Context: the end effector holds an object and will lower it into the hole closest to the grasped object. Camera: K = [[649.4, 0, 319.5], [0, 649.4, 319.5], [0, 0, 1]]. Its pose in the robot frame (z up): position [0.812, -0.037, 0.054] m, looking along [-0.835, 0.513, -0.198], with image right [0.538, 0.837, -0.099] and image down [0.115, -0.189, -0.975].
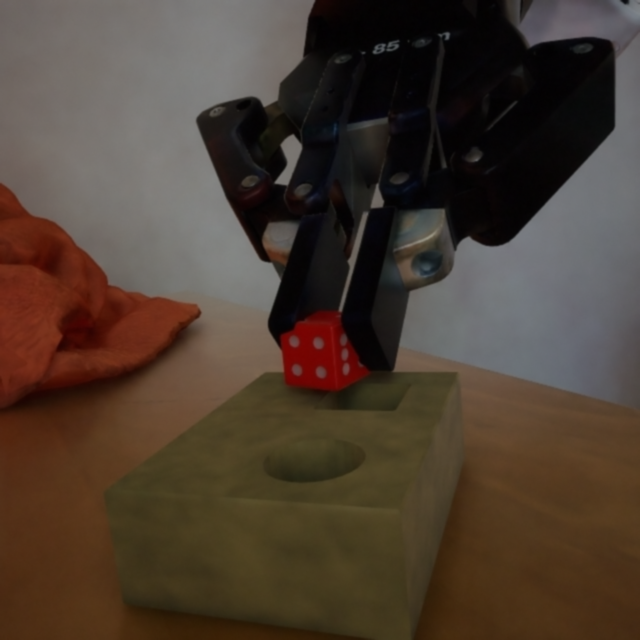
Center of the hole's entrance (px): (364, 396)
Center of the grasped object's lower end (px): (328, 379)
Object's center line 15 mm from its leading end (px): (323, 319)
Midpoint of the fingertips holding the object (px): (330, 350)
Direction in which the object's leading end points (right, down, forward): [0.09, 0.98, 0.19]
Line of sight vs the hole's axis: 72 deg
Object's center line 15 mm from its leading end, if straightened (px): (322, 319)
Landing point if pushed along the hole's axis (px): (329, 392)

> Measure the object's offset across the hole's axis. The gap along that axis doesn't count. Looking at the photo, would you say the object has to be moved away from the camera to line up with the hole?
No

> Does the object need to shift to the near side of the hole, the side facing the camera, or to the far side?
near

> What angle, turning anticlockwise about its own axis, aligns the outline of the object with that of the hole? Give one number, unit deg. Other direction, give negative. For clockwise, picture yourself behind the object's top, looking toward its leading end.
16

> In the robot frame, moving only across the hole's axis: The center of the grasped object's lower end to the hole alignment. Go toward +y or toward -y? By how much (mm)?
+y, 3.7 mm

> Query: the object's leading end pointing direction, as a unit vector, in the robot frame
[0.00, -0.01, -1.00]

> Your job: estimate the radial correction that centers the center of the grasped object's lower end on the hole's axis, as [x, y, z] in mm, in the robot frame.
[8.9, 3.7, 0.0]

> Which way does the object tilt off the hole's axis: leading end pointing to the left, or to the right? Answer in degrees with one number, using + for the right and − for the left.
-1

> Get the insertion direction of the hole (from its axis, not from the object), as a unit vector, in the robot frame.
[0.00, 0.00, -1.00]

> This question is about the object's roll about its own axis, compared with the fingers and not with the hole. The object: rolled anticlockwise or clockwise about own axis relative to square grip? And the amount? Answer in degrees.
Clockwise, 12 deg

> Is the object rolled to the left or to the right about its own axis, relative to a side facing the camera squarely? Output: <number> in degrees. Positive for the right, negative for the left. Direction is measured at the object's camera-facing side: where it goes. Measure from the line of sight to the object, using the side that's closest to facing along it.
-35
